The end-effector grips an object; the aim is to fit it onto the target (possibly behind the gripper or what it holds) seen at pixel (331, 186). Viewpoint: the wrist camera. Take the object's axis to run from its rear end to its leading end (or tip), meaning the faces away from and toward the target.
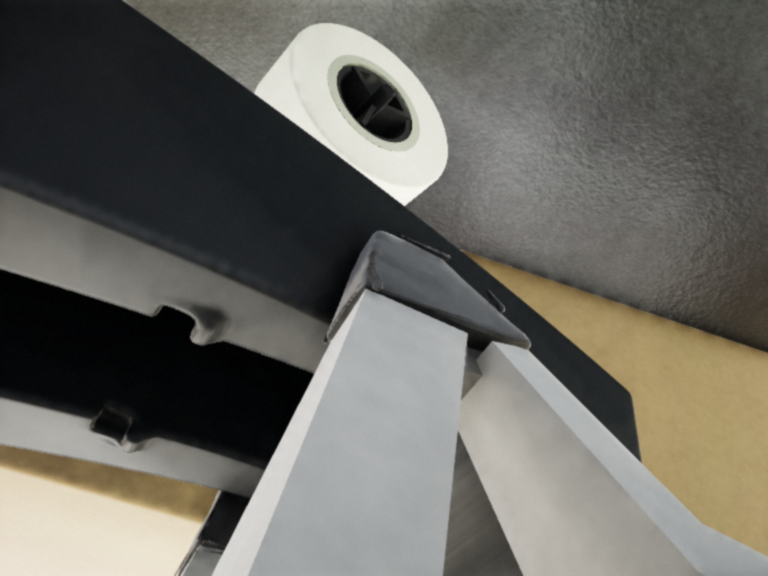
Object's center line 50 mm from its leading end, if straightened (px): (214, 490)
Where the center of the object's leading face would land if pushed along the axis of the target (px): (332, 158)
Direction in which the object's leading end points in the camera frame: [0.15, -0.58, 0.80]
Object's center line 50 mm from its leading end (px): (210, 449)
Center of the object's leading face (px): (296, 258)
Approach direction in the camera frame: [0.17, -0.74, 0.65]

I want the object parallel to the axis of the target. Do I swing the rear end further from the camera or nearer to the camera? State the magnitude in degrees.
Further, 13 degrees

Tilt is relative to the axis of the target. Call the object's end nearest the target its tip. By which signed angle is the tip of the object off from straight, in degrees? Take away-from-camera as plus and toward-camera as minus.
+13°

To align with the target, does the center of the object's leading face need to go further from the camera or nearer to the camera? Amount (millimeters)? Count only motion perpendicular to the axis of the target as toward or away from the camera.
Further, 8.4 mm

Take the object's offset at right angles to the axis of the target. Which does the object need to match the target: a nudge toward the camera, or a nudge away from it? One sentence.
It needs a nudge away from the camera.
